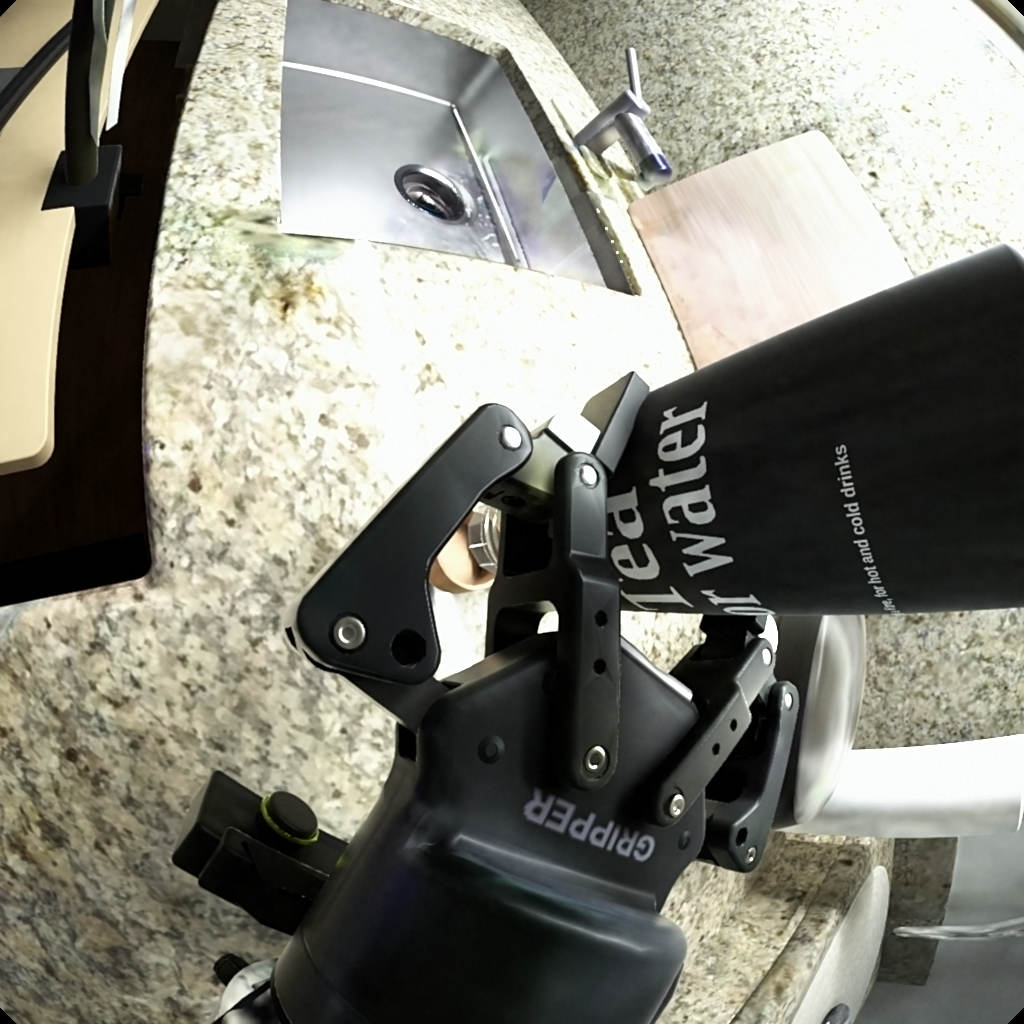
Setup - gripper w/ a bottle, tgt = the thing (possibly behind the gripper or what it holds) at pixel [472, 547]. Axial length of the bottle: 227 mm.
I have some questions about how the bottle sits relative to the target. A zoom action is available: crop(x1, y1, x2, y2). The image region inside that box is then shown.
crop(310, 310, 730, 730)
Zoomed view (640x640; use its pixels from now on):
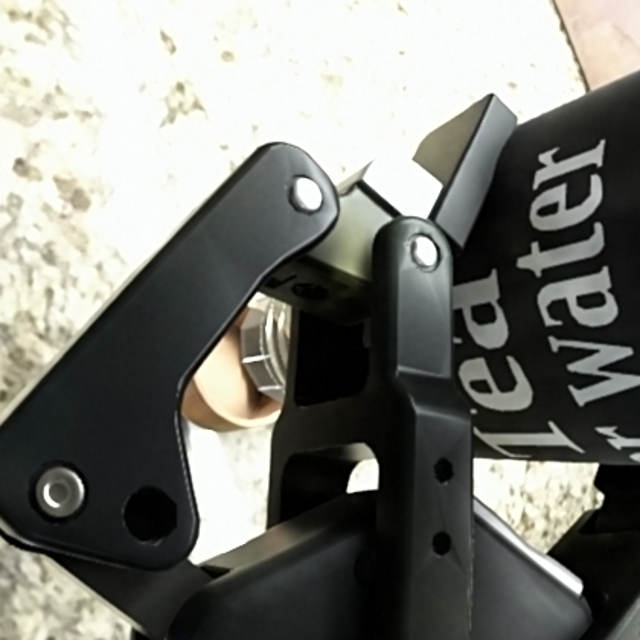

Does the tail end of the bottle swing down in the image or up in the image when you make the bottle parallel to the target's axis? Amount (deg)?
Up, 3.9°

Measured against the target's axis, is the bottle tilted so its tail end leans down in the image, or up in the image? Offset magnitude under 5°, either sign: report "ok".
ok

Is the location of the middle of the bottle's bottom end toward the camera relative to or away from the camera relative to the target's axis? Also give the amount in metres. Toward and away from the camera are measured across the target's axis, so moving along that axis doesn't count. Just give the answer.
Away, 0.0007 m

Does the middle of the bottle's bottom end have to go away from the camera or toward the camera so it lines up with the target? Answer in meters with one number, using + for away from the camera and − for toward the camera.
-0.0007

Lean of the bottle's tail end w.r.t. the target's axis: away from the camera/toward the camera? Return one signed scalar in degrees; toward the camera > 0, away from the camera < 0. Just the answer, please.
10.3

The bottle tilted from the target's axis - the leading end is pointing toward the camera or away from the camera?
Away
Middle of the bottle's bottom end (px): (296, 344)
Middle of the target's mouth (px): (248, 361)
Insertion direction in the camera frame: [-0.59, 0.24, 0.77]
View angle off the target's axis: 33.7°
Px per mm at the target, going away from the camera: 2.3
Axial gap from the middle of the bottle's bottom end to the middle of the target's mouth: 0.0296 m
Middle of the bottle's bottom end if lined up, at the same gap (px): (295, 345)
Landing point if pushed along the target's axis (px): (249, 360)
